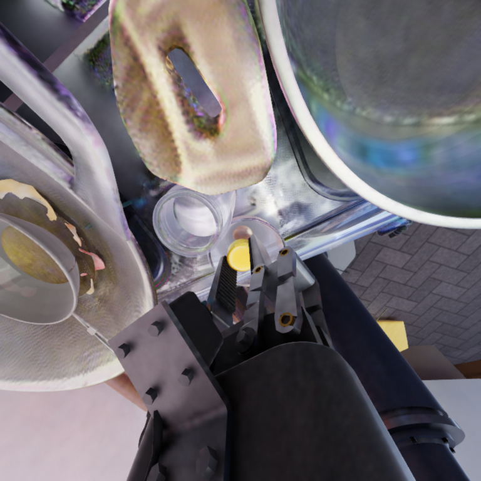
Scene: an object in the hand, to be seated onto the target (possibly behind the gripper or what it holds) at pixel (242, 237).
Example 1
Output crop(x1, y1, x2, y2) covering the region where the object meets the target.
crop(190, 200, 290, 300)
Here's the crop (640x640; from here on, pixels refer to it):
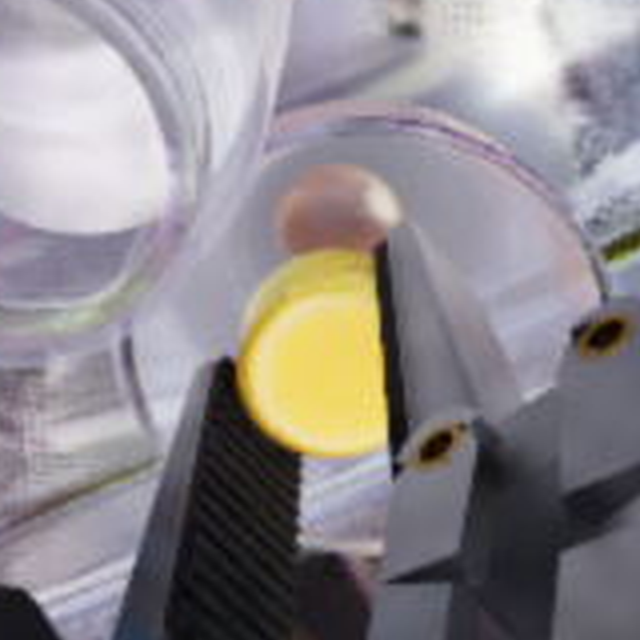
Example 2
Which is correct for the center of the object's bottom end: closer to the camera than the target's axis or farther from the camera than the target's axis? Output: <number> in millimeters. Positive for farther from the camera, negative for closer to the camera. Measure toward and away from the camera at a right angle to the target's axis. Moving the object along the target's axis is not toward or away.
3.7
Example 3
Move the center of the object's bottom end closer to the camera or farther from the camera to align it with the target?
closer
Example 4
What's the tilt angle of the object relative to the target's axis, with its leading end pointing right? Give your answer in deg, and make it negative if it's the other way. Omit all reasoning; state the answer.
-4
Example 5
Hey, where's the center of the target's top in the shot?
(337, 240)
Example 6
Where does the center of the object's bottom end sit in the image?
(334, 333)
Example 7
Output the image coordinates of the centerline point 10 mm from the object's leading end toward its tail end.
(336, 363)
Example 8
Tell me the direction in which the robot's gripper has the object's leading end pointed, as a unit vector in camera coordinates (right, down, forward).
[-0.03, -0.42, 0.91]
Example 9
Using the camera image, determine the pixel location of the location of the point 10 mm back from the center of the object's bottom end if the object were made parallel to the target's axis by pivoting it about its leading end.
(331, 364)
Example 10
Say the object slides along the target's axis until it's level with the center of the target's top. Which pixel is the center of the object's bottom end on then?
(340, 258)
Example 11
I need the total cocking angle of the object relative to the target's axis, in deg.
4
